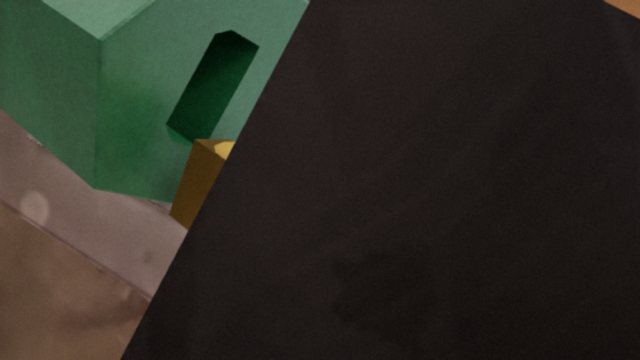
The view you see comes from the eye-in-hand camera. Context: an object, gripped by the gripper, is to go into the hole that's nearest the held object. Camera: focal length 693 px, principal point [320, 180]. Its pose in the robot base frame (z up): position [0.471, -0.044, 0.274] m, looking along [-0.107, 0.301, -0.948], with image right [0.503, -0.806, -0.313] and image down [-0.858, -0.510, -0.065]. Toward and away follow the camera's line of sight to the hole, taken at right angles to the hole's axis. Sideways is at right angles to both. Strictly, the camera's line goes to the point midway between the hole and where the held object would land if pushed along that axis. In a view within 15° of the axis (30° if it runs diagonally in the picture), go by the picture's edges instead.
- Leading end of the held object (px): [199, 176]
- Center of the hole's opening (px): [211, 90]
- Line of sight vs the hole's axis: 50°
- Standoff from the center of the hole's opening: 12 mm
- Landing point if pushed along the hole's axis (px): [171, 155]
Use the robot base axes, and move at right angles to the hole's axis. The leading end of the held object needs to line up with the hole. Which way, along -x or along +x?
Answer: +x
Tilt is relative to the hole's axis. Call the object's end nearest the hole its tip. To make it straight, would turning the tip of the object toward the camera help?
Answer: Yes
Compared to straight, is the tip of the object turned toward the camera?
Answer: No
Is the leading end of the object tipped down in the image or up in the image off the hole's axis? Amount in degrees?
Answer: 0°
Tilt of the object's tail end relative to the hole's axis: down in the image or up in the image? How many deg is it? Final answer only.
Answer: 0°
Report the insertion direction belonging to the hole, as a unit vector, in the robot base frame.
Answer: [0.00, 0.98, -0.20]
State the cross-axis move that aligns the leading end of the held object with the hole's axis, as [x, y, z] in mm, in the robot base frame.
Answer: [20.7, -0.2, -1.1]
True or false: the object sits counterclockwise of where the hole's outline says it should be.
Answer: True.
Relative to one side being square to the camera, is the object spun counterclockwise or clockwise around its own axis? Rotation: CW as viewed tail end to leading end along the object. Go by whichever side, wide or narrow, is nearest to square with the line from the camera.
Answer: Counterclockwise
